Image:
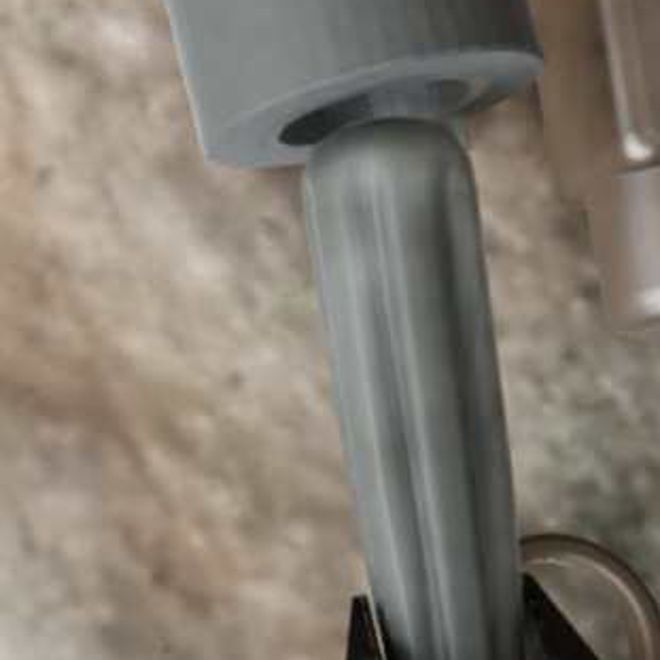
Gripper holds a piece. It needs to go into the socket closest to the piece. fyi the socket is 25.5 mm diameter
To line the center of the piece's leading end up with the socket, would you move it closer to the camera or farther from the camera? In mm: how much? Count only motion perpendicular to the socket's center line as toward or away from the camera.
4.7 mm farther
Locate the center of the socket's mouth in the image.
[374, 113]
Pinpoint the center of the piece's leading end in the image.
[378, 126]
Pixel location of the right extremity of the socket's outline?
[472, 87]
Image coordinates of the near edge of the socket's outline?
[368, 91]
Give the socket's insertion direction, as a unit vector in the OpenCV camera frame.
[-0.23, -0.96, 0.18]
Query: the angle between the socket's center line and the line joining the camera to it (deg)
78
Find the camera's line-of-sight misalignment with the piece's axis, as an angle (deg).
77
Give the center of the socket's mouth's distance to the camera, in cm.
20.9 cm
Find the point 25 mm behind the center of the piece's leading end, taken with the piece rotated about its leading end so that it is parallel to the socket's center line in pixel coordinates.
[430, 319]
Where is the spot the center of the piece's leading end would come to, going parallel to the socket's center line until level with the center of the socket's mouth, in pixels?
[373, 105]
